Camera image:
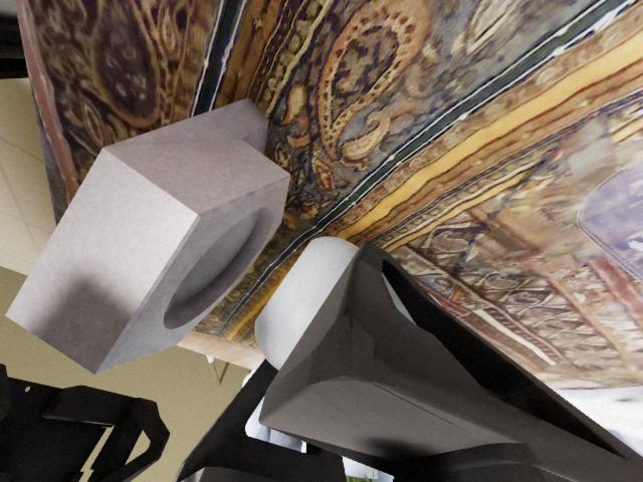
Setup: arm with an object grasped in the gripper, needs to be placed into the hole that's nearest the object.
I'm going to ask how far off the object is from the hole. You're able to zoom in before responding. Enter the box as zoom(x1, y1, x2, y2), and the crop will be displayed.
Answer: zoom(60, 100, 370, 410)
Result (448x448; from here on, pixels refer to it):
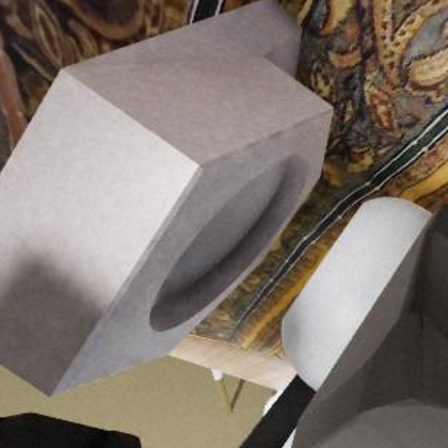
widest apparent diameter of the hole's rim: 232 px
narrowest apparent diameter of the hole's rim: 59 px
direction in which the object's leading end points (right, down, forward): [-0.82, -0.57, -0.04]
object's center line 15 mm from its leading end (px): x=360, y=281
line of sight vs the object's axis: 90°
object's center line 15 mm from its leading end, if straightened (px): x=360, y=281
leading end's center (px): x=325, y=257
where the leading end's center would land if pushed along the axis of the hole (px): x=268, y=217
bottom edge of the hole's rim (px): x=170, y=329
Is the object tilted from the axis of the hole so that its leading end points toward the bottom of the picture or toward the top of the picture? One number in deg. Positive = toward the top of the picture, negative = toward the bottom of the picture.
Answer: -1
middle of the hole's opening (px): x=247, y=237
